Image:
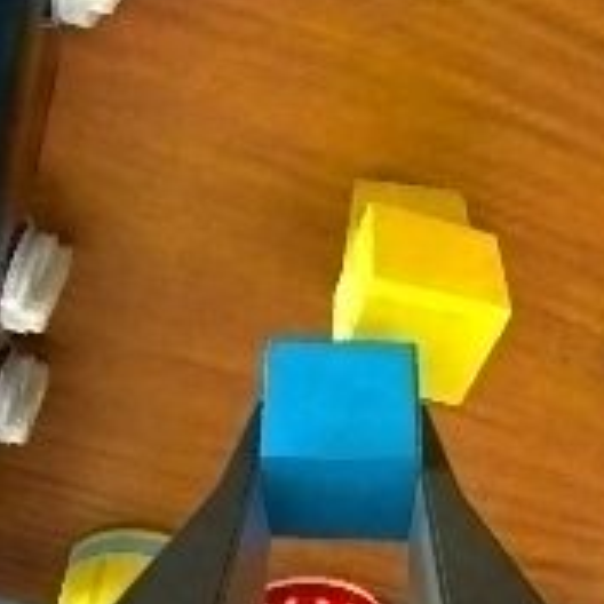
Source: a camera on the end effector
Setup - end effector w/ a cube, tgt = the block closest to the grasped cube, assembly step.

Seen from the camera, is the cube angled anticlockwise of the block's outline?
Yes

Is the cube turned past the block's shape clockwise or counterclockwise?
counterclockwise

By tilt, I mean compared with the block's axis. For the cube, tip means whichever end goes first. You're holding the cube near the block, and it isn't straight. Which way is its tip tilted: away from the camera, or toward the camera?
toward

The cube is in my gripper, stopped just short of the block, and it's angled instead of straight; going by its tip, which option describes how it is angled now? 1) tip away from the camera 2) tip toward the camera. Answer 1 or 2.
2

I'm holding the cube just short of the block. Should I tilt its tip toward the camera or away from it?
Away from the camera.

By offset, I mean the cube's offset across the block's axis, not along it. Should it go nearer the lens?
Yes

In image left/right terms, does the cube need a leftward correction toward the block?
No

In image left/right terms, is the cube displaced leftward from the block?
Yes

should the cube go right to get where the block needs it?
yes
